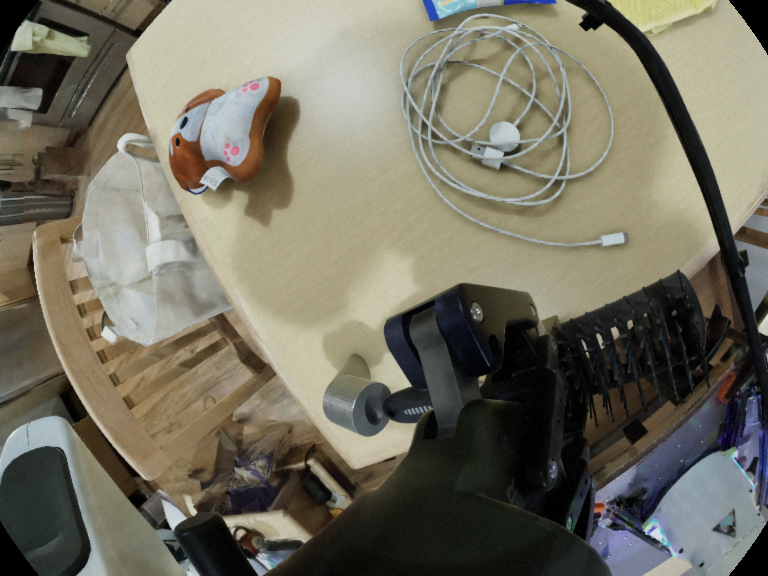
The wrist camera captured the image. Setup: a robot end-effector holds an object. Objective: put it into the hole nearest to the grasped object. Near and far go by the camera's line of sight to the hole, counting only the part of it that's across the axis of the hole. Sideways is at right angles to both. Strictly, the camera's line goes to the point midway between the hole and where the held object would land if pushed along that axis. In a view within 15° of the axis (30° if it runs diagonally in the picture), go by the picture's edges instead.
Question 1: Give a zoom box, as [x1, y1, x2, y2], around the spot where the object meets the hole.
[350, 360, 450, 460]
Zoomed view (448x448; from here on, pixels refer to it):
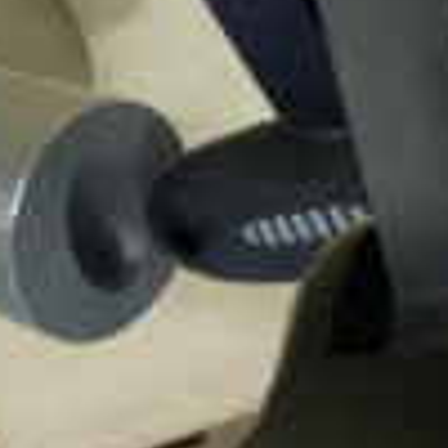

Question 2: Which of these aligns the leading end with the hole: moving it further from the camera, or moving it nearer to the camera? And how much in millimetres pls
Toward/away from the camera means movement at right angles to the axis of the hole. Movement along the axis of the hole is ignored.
nearer, 9 mm

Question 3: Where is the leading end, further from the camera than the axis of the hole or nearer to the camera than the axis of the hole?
further
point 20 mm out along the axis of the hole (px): (192, 251)
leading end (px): (152, 229)

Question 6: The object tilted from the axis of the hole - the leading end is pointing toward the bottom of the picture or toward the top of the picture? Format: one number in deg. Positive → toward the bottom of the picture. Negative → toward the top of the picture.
19

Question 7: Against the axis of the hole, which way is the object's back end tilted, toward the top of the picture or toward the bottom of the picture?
up
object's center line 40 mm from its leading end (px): (326, 195)
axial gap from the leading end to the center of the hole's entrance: 2 mm
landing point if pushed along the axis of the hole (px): (143, 226)
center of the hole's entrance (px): (107, 224)
